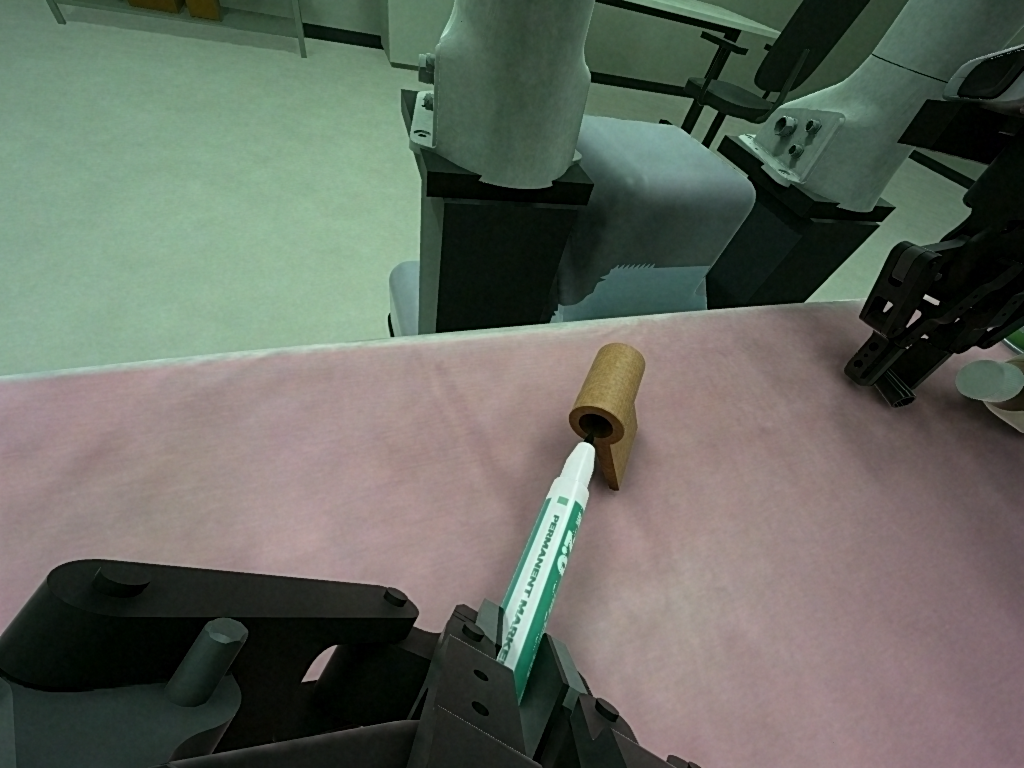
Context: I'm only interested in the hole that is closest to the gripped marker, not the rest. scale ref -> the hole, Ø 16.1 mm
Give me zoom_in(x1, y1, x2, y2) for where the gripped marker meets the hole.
zoom_in(540, 390, 660, 510)
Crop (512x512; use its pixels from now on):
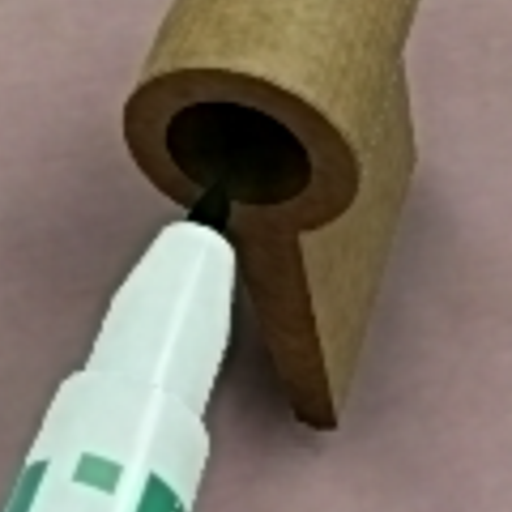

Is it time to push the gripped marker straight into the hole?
Not yet. Move the gripped marker 3.0 mm nearer to the camera. Then push it straight in.
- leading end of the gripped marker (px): (220, 185)
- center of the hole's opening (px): (237, 154)
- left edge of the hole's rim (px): (166, 126)
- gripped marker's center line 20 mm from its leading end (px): (166, 329)
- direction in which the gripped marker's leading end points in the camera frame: [0.41, -0.65, 0.65]
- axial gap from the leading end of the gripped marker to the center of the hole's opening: 2.4 mm
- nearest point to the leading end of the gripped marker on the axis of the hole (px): (230, 170)
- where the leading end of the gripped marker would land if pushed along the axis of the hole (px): (227, 169)
